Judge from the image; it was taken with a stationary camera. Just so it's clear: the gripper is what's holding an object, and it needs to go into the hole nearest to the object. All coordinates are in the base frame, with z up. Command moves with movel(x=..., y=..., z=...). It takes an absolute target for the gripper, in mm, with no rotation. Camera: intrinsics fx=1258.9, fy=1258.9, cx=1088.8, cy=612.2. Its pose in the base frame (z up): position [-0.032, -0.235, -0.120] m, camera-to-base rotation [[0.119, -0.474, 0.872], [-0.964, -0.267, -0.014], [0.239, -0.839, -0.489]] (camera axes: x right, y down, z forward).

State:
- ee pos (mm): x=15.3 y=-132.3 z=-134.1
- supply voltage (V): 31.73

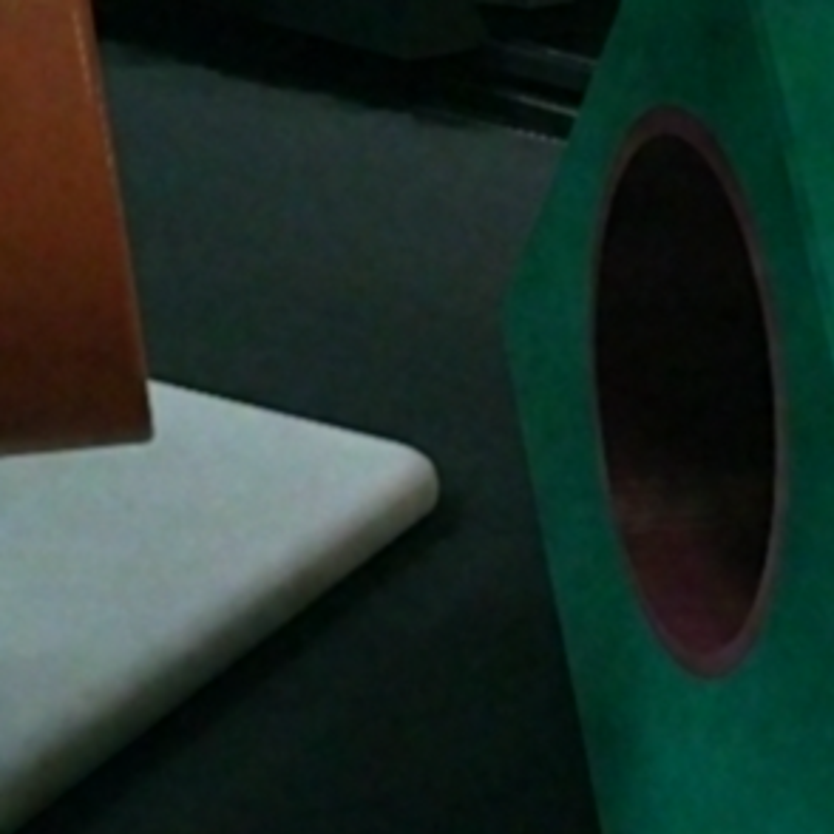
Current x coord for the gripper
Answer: 15.3
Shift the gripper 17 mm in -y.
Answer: movel(x=15.3, y=-149.3, z=-134.1)
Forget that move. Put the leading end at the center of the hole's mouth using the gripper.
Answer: movel(x=27.1, y=-165.4, z=-144.6)
